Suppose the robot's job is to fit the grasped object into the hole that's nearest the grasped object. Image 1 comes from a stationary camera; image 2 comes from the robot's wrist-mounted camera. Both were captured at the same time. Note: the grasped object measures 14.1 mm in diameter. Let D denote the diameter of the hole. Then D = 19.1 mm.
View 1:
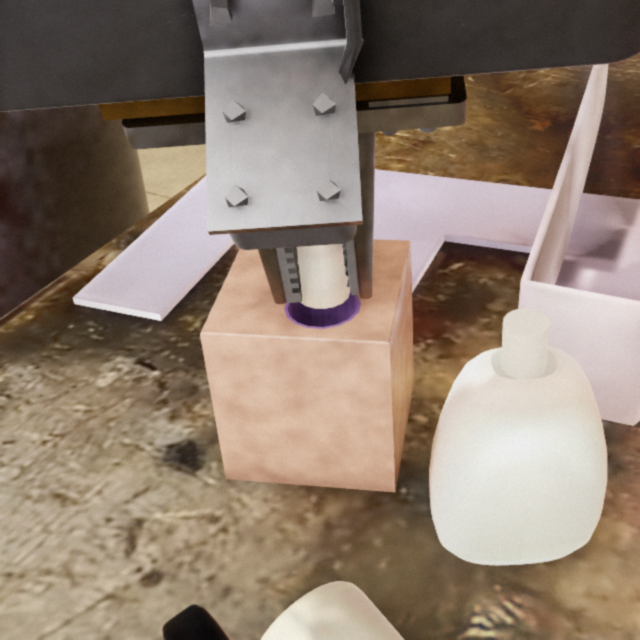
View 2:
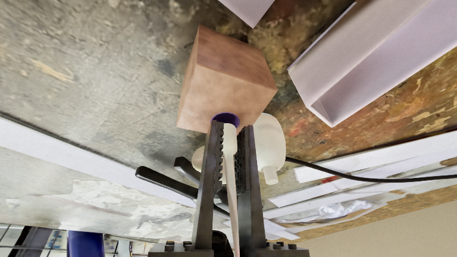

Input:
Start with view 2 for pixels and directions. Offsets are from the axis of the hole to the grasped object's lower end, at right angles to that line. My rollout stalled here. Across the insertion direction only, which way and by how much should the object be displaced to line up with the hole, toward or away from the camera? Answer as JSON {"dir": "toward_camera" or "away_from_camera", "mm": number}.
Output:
{"dir": "toward_camera", "mm": 2}
